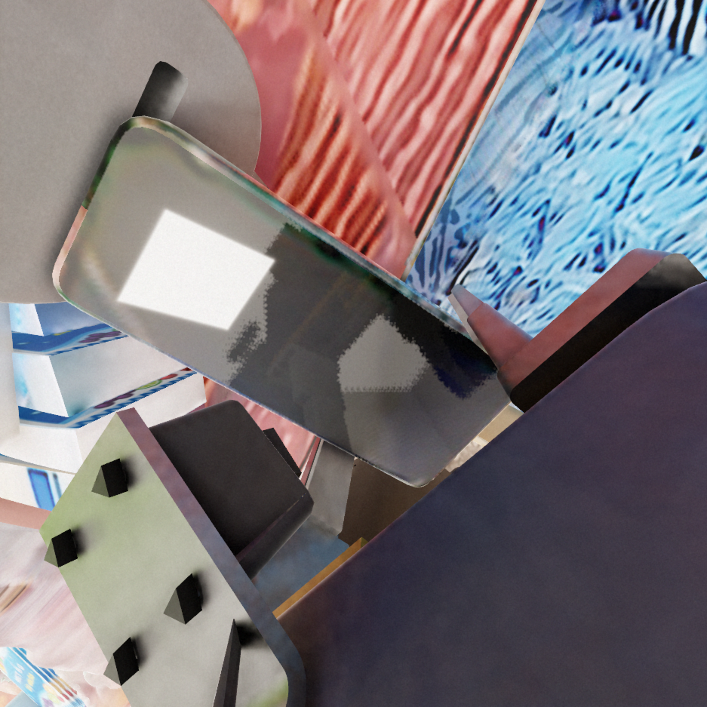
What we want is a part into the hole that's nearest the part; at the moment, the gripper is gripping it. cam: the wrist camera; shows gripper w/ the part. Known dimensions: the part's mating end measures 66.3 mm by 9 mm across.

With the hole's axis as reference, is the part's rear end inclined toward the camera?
no

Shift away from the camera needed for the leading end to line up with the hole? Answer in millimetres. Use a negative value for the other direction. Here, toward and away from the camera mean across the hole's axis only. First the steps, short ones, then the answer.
Leading end at (88, 202), hole at (125, 175)
Gap along the axis ≈ 1.6 mm
Pushed straight in, it lands at (84, 198)
Its miss has a component of 3.2 px toward the camera
Scale that way ≈ 3.25 px/mm
Offset = 3.2 / 3.25 = 1.0 mm
Final answer: 1.0
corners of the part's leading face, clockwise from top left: (118, 113), (137, 117), (66, 270), (43, 279)
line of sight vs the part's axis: 68 deg
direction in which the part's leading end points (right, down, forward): [-0.76, -0.53, -0.38]
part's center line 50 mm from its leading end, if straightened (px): (217, 320)
